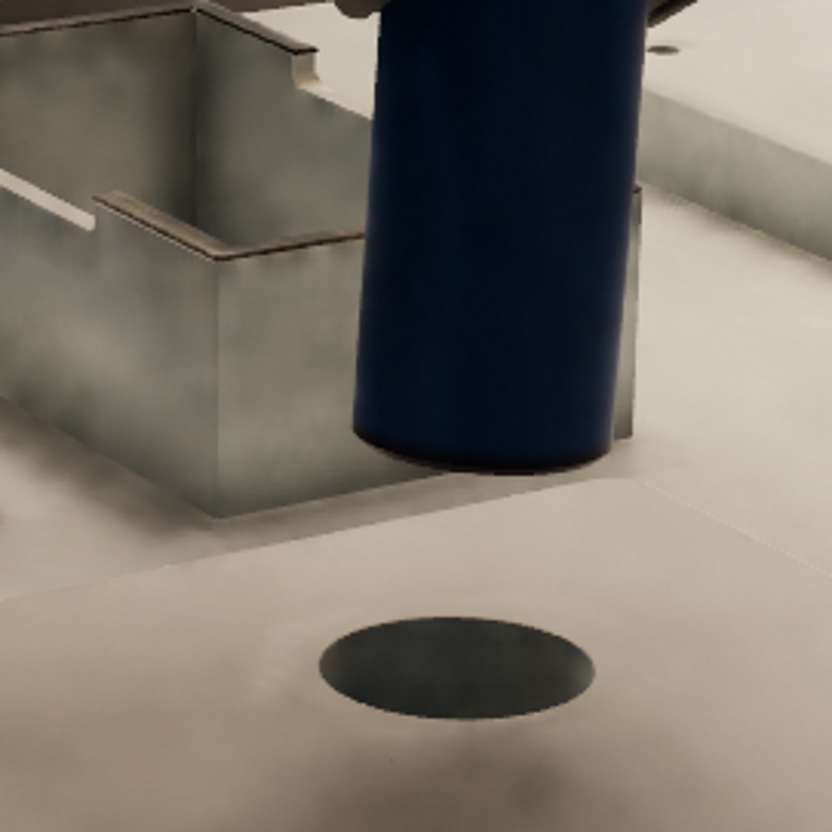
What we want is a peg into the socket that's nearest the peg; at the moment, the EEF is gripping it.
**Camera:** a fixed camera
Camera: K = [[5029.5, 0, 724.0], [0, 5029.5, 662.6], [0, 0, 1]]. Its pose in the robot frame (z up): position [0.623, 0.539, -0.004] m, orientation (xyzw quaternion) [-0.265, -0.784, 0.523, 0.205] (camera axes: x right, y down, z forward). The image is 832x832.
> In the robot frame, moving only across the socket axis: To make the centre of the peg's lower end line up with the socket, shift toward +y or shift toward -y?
-y

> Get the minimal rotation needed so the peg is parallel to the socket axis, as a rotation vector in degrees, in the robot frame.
[-2, 5, 0]

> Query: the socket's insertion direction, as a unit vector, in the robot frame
[0.00, 0.00, -1.00]

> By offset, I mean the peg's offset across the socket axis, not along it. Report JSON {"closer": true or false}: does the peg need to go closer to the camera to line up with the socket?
{"closer": false}

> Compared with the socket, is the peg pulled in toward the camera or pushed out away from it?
Pulled in

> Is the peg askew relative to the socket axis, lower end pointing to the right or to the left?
left

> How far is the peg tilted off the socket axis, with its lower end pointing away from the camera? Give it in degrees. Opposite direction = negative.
-5
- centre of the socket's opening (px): (457, 665)
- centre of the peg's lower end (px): (481, 443)
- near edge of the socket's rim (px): (455, 717)
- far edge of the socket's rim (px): (458, 616)
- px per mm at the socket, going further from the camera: 5.9
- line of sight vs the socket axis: 68°
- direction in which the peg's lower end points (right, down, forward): [-0.09, 0.95, 0.29]
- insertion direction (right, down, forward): [-0.04, 0.93, 0.37]
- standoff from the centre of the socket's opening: 17 mm
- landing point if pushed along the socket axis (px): (474, 696)
